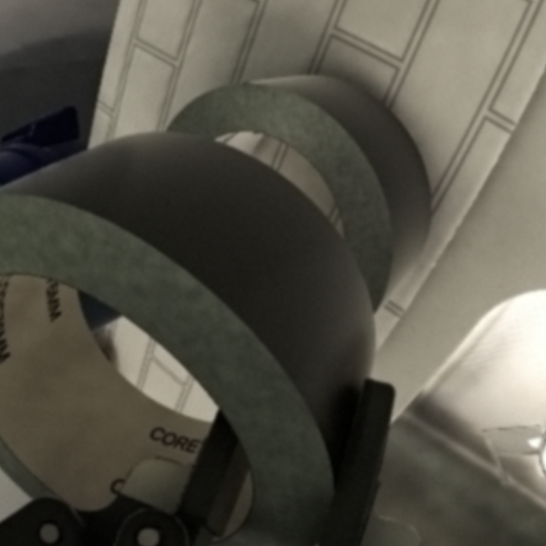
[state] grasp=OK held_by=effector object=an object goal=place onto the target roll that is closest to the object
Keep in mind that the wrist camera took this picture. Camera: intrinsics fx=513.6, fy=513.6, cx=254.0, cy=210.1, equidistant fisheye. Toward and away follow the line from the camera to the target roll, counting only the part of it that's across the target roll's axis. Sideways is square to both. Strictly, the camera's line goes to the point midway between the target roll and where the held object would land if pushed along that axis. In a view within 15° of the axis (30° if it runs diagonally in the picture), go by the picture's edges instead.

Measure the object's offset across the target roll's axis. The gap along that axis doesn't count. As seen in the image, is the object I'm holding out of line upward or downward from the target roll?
downward
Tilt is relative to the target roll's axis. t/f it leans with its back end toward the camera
true
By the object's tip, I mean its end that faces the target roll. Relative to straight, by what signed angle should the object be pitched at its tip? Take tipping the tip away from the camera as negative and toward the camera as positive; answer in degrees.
+10°
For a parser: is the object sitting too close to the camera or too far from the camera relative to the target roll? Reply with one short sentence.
It is too close to the camera.
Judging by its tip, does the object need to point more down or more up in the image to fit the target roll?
down
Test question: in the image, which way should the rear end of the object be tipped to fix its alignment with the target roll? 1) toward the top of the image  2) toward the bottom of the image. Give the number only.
1
